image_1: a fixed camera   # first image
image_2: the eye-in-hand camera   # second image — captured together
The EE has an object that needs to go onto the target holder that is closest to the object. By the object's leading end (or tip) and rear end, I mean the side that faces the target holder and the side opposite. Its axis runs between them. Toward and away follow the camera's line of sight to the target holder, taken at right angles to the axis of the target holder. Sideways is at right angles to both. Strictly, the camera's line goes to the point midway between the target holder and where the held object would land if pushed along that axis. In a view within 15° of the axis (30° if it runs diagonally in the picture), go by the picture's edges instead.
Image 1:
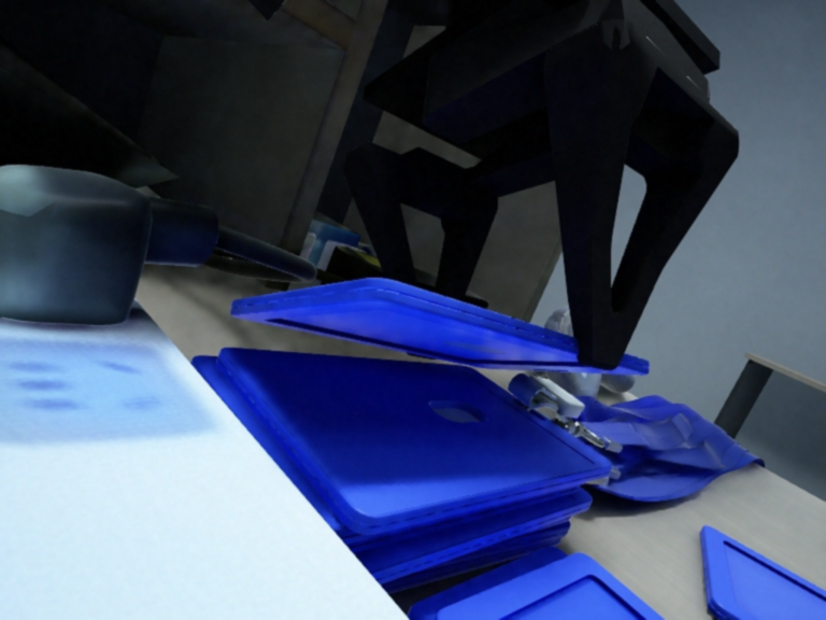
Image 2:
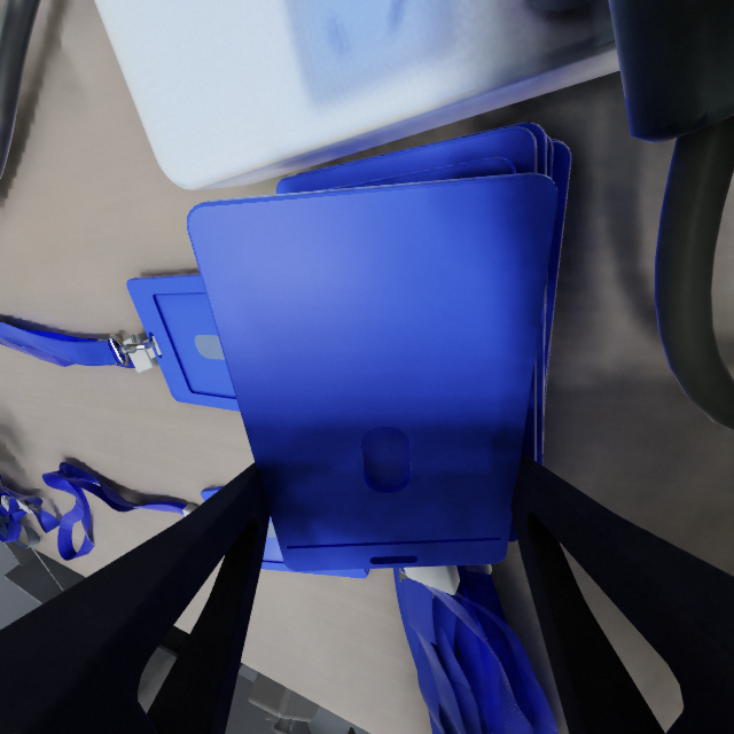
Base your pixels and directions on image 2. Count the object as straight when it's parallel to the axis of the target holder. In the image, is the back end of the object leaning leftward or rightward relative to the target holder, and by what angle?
Rightward, 23°
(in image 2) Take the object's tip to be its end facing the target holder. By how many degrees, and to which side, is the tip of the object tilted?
23° to the left
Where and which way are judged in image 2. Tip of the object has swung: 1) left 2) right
1
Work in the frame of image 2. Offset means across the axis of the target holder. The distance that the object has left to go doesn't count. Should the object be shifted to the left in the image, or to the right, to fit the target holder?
It should be shifted to the left.
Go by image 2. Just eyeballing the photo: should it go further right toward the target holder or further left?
It should go further left.
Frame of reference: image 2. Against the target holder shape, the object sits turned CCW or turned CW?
CW
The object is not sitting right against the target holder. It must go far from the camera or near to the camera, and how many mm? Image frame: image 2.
Far from the camera, by 2.9 mm.
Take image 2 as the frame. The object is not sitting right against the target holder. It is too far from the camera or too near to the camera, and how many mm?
Too near to the camera, by 2.9 mm.
